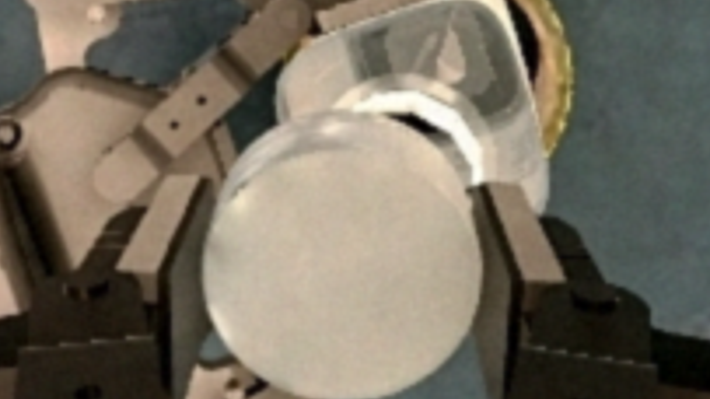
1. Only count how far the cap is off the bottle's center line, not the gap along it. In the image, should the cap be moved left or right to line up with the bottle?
Right
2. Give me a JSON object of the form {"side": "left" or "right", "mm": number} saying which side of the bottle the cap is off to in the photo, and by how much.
{"side": "left", "mm": 5.8}
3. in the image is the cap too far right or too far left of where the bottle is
too far left
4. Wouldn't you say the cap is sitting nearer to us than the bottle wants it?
Yes
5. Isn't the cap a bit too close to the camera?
Yes
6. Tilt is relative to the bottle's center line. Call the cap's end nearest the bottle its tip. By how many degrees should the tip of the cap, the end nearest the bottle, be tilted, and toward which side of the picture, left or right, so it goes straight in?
8° to the right
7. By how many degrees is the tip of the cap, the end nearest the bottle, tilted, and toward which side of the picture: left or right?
8° to the left
